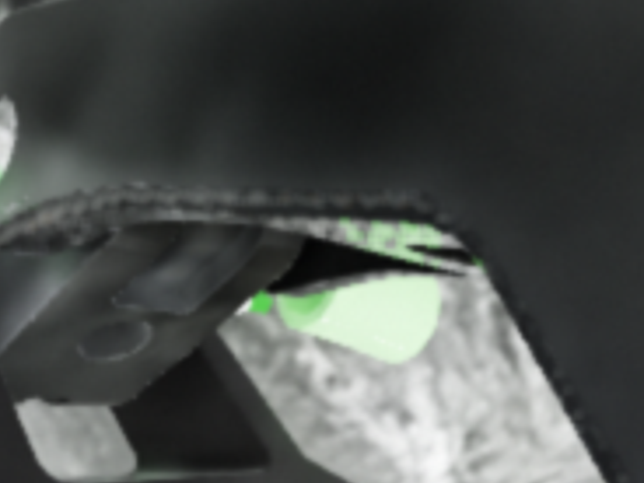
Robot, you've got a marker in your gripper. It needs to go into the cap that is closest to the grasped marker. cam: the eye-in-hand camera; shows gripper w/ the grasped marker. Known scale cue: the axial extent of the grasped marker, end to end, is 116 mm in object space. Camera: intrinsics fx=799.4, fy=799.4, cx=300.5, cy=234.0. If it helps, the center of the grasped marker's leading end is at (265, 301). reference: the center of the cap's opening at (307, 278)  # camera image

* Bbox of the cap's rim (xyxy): [284, 242, 333, 316]
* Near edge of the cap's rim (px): (329, 285)
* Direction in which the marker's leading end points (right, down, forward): [0.70, 0.20, 0.69]
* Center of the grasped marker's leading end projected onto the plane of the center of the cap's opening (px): (291, 310)
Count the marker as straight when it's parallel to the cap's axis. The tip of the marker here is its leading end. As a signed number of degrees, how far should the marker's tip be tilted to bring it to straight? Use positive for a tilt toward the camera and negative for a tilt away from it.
+10°
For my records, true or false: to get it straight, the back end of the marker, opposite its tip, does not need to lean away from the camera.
False
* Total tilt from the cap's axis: 11 degrees
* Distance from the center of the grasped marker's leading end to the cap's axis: 6 mm
